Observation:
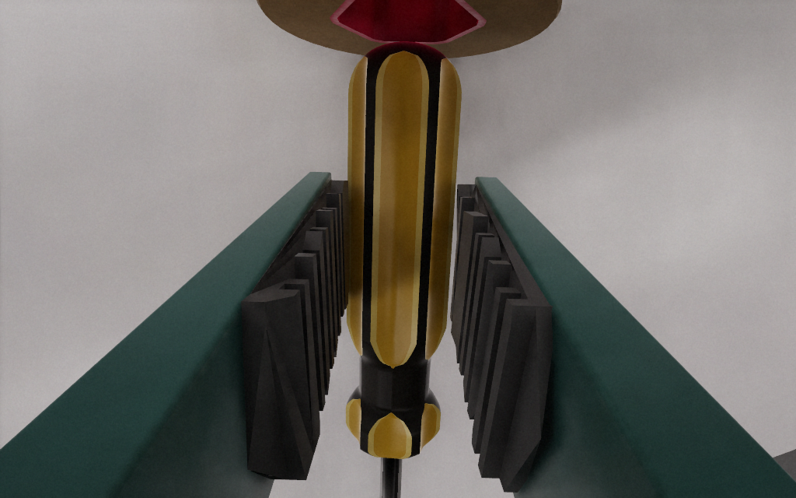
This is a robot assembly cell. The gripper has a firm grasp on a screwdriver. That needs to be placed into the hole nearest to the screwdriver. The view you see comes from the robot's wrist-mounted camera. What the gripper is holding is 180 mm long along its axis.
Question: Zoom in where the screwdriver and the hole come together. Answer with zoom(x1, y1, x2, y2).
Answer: zoom(130, 0, 600, 470)
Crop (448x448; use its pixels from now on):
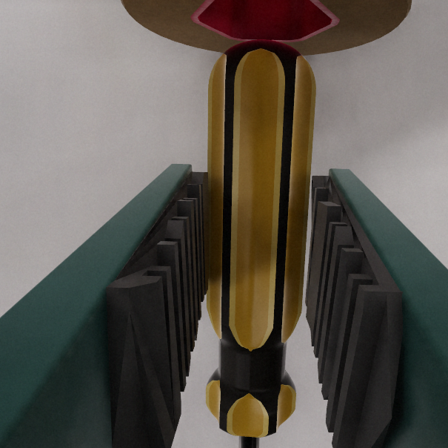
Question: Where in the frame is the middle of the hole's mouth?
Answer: (264, 20)
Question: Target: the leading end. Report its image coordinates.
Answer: (263, 42)
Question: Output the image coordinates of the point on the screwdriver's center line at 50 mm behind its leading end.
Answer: (254, 293)
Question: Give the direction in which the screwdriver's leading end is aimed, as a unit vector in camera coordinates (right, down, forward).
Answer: [0.03, -0.98, -0.22]
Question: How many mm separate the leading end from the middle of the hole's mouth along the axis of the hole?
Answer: 3.2 mm
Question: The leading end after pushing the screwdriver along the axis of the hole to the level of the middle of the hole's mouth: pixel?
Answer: (264, 24)
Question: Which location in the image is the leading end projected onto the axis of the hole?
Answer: (263, 39)
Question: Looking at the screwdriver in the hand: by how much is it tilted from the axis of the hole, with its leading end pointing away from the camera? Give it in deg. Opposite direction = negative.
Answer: -1
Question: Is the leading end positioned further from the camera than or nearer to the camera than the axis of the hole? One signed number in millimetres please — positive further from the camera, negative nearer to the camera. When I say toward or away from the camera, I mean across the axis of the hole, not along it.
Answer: +2.1
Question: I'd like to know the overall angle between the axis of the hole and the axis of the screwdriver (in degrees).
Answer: 1°
